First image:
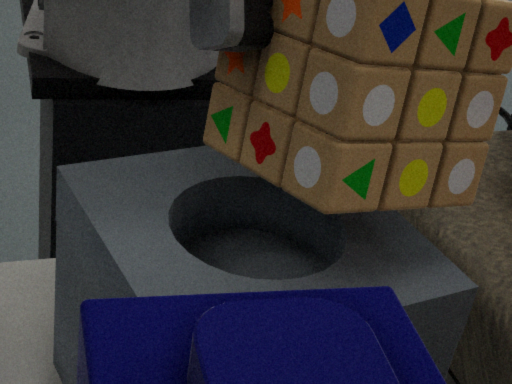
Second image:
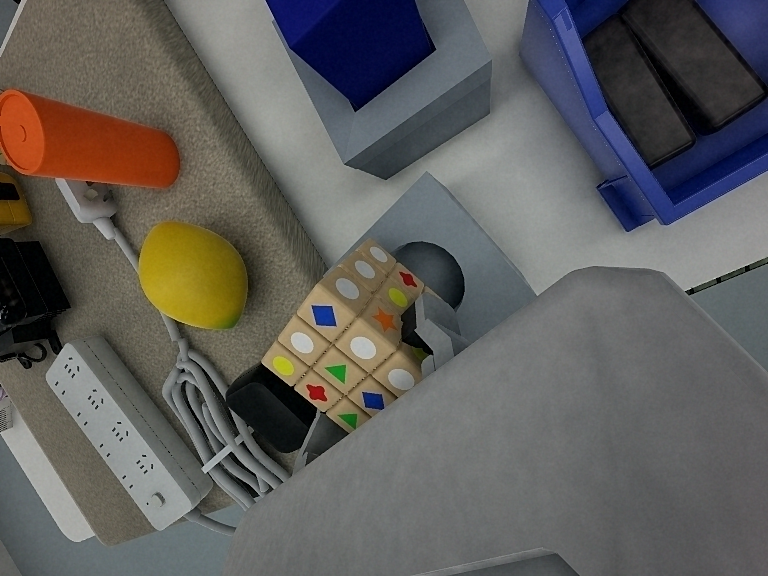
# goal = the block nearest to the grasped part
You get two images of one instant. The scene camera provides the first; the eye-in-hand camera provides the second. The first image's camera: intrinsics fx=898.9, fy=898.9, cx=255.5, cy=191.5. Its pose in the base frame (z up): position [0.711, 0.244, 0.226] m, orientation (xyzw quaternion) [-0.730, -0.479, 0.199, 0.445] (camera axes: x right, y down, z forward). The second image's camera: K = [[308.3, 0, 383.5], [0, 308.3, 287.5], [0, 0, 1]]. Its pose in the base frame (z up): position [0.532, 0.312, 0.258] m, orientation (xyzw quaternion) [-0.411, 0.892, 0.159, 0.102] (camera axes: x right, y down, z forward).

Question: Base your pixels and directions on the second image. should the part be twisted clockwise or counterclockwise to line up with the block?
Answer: clockwise

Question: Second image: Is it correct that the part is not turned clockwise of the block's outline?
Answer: Yes

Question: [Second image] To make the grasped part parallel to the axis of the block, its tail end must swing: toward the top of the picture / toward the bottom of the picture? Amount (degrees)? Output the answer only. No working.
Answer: up, 14 degrees

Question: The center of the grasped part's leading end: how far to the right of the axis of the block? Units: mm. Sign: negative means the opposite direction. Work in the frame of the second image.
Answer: -18

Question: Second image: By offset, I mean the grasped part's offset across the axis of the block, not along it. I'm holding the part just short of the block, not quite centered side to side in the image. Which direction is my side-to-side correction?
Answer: Rightward.

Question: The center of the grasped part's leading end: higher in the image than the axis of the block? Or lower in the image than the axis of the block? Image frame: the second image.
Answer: lower

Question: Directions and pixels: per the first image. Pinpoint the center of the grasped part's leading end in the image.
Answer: (335, 175)

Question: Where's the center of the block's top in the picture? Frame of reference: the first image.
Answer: (258, 223)

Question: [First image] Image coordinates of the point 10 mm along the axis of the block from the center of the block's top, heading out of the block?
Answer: (263, 194)

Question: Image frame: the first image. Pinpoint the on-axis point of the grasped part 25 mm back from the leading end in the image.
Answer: (354, 90)

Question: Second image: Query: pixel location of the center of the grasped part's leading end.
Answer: (381, 304)

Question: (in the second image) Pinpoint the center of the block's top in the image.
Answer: (419, 286)

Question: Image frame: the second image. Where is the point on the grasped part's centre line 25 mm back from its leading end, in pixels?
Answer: (365, 329)

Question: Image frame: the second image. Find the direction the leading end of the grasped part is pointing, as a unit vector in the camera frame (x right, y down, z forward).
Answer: [0.30, -0.44, 0.85]

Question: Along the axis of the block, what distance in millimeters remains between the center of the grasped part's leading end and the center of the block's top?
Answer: 17 mm

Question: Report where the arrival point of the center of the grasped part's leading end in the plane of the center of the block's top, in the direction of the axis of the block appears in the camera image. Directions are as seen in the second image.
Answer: (390, 297)

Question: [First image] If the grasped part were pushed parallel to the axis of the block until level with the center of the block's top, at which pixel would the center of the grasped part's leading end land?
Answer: (324, 224)

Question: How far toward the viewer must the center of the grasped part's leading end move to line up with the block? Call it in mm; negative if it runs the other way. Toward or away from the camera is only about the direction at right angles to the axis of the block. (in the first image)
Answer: +6

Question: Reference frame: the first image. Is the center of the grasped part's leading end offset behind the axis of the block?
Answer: yes

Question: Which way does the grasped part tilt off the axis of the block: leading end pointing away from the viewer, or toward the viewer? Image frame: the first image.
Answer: toward

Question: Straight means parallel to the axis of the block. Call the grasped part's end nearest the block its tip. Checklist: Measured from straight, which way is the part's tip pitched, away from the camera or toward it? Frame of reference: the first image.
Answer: The tip is pitched 14° toward the camera.
